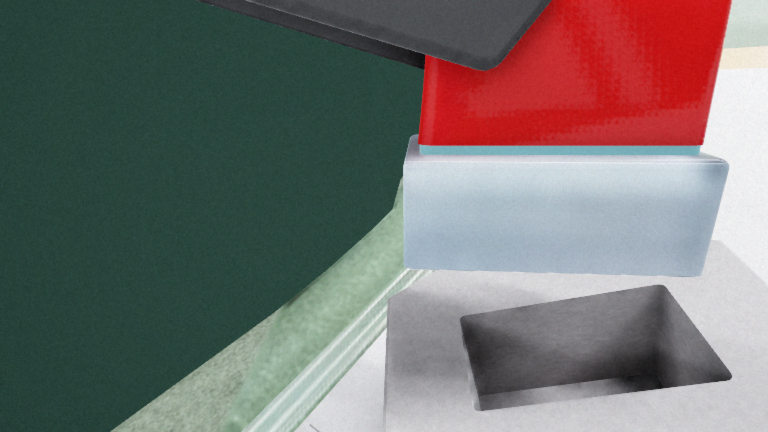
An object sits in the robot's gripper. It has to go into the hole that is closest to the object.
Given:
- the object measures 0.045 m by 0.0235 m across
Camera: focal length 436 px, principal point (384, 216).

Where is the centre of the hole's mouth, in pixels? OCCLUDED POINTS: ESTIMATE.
(575, 343)

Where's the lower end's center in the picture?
(532, 243)

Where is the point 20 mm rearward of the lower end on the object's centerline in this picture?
(544, 131)

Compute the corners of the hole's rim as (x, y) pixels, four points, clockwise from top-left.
(458, 316), (663, 283), (735, 379), (473, 412)

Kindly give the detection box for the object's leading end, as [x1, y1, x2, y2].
[403, 218, 705, 278]

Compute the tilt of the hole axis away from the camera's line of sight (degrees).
40

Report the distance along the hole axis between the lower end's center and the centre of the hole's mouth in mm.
30.1 mm

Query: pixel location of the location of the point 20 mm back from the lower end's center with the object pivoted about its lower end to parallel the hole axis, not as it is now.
(521, 142)

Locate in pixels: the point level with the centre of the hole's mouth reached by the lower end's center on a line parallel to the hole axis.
(544, 354)

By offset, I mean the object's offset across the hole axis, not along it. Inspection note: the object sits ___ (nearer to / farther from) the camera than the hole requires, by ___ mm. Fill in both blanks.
Nearer to, 3.3 mm

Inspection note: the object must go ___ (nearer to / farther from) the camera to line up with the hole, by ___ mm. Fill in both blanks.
Farther from, 3.3 mm

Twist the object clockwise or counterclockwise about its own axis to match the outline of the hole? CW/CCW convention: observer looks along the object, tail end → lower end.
Counterclockwise

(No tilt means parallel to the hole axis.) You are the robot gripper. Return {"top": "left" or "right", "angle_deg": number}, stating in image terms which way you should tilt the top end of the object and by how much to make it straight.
{"top": "left", "angle_deg": 10}

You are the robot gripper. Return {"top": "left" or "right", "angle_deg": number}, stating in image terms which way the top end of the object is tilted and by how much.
{"top": "right", "angle_deg": 10}

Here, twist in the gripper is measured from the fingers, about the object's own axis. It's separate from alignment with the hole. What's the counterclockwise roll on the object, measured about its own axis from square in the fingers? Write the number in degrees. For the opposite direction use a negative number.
0

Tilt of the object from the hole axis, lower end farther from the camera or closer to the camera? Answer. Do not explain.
Closer

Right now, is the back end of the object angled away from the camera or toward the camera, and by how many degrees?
Away from the camera, 16 degrees
